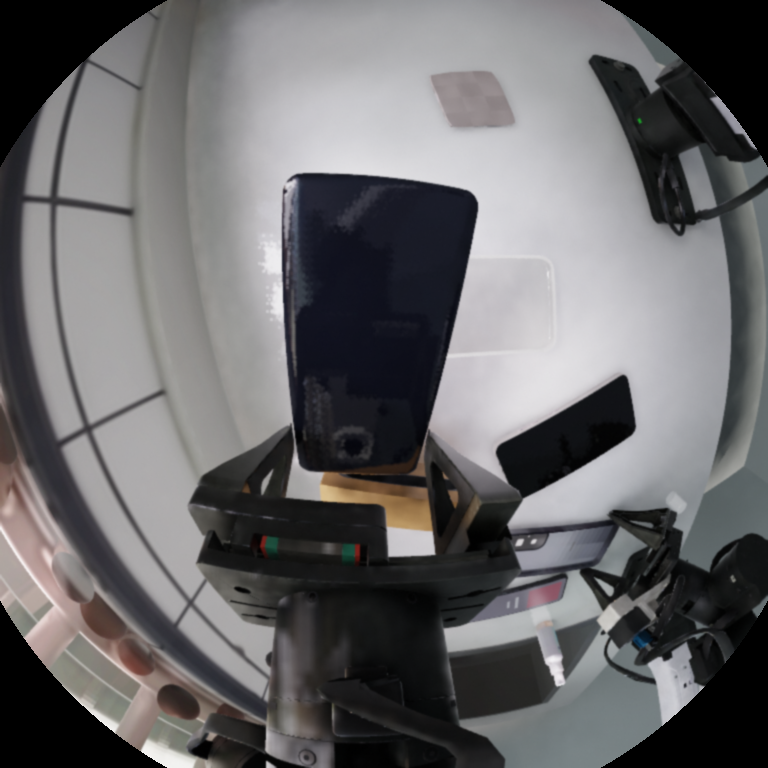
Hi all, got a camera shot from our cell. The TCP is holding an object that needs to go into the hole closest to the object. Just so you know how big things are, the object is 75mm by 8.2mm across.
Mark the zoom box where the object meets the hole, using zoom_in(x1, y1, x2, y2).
zoom_in(120, 90, 560, 530)
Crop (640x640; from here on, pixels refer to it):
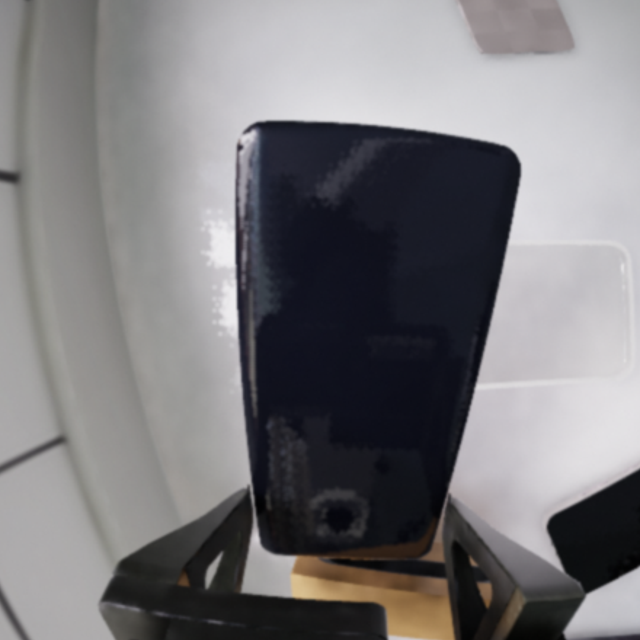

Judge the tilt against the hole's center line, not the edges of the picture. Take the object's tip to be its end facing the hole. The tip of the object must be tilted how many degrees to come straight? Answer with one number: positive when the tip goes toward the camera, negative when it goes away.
+6°

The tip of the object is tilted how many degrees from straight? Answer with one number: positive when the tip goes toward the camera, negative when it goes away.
-6°

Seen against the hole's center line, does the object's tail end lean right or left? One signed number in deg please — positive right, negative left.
+1

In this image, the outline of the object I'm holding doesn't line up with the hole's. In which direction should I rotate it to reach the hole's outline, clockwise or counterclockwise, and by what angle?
Clockwise, 10°.

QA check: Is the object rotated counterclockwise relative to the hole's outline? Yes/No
Yes

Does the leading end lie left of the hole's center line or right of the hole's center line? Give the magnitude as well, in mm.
Left, 30 mm

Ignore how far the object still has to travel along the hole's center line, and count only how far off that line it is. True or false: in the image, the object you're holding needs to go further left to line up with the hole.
False

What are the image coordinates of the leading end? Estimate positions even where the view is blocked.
[345, 554]

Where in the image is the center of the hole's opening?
[410, 566]

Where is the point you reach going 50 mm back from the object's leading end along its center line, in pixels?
[351, 471]

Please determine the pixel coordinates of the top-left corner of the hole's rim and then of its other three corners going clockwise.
[330, 547], [491, 568], [493, 582], [326, 562]

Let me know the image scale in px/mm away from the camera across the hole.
1.6

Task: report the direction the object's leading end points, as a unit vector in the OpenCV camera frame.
[-0.10, 0.80, 0.59]

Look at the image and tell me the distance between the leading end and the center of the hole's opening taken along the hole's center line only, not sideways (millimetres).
5 mm

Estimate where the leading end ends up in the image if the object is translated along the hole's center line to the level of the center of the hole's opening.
[345, 562]

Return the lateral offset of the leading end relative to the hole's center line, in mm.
30 mm

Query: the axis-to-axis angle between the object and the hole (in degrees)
6°
